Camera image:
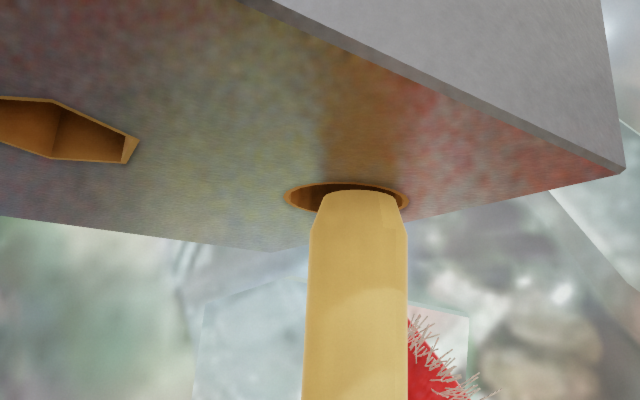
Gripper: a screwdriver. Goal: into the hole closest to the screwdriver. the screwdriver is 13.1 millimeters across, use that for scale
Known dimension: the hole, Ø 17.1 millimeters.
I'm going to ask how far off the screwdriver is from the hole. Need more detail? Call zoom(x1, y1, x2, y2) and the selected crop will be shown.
zoom(120, 10, 510, 400)
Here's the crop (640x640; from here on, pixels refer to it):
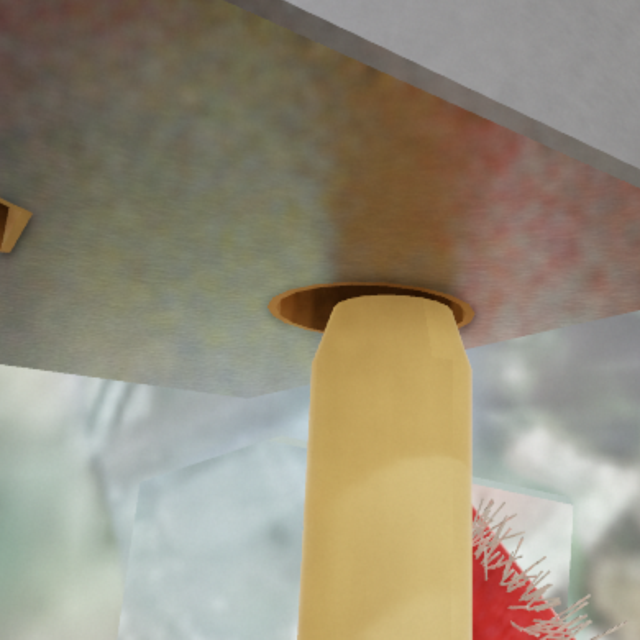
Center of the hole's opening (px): (370, 314)
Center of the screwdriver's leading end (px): (392, 311)
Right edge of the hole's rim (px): (466, 317)
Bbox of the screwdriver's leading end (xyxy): [328, 292, 457, 327]
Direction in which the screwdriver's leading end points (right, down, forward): [0.05, -0.96, 0.26]
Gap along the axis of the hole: 0.9 mm
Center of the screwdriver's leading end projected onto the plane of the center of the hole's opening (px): (392, 301)
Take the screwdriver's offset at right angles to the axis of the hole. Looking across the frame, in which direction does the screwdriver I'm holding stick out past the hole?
To the right.
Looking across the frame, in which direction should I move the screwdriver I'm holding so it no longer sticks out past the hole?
To the left.
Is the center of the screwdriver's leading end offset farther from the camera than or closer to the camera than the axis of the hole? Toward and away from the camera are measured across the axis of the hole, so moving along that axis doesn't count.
Closer
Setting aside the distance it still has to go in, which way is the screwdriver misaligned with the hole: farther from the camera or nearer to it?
Nearer
